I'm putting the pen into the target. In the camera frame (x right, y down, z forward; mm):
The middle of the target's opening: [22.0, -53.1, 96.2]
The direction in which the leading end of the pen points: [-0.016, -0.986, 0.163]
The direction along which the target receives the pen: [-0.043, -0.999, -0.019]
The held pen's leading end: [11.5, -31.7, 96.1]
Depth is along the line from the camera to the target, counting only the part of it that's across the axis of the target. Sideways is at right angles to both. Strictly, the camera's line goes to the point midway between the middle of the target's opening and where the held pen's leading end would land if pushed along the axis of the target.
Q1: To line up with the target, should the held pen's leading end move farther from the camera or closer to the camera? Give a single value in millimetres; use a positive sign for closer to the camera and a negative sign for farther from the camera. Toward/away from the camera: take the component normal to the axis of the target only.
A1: -3

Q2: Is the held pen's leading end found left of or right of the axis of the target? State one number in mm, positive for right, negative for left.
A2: -11

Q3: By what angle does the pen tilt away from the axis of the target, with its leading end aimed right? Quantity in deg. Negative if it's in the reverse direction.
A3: -0.5

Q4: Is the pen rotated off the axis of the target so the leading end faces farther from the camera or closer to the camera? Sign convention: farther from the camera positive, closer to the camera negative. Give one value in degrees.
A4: 10.6
